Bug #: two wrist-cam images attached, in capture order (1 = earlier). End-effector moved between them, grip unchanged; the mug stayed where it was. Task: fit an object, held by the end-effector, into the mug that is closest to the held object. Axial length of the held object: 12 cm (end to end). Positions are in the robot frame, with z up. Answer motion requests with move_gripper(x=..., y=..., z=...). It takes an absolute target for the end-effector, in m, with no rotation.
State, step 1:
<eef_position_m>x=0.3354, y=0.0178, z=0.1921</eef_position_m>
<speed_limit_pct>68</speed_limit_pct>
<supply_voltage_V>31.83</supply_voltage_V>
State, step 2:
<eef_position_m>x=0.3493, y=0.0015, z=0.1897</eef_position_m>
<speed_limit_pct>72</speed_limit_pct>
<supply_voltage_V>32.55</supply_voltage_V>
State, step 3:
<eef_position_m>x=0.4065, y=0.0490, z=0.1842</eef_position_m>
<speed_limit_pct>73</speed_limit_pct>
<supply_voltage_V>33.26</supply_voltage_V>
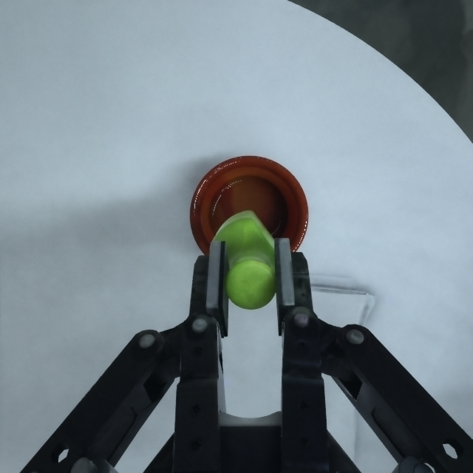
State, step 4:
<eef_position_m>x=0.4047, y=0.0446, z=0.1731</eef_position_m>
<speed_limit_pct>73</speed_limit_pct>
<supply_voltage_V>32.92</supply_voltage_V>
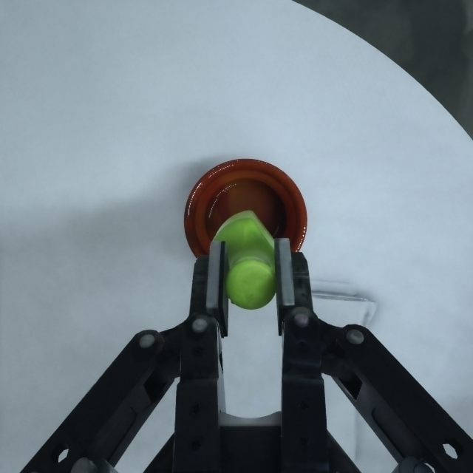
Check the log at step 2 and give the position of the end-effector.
x=0.3493, y=0.0015, z=0.1897
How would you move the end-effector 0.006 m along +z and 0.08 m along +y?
move_gripper(x=0.4047, y=0.1246, z=0.1791)
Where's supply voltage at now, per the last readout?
32.92 V
